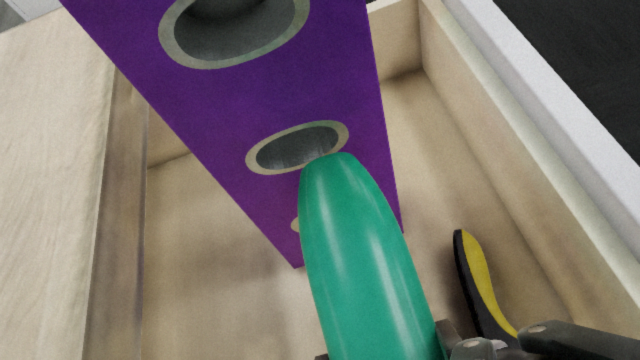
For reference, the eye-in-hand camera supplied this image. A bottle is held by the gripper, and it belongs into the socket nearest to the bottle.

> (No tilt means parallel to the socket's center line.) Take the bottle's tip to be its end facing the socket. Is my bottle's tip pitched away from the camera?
No.

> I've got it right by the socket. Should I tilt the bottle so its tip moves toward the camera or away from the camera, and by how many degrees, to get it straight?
Tip away from the camera, 10°

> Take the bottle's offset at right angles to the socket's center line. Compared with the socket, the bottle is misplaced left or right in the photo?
Right
